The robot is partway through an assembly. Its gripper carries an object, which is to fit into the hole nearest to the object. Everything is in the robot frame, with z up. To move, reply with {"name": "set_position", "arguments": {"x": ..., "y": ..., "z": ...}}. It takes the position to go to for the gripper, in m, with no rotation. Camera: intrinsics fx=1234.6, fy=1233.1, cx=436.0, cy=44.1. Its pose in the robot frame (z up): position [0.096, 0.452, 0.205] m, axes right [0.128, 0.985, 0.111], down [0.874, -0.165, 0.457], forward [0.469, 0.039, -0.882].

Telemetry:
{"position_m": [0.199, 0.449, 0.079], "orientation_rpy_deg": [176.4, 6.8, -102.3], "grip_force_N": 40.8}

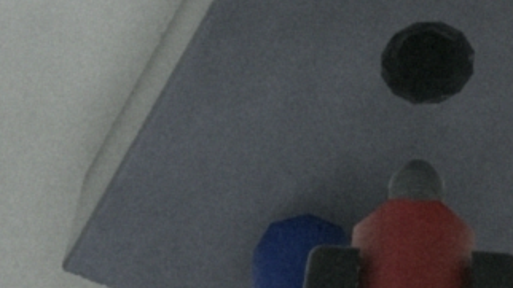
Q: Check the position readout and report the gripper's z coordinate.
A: 0.079 m
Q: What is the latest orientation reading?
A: [176.4, 6.8, -102.3]
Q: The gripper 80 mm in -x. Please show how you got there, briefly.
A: Now at [0.199, 0.449, 0.079]
Move by [-0.080, 0.000, 0.000]
x: 0.199 - 0.080 = 0.119
y: 0.449 + 0.000 = 0.449
z: 0.079 + 0.000 = 0.079
Final answer: {"name": "set_position", "arguments": {"x": 0.119, "y": 0.449, "z": 0.079}}
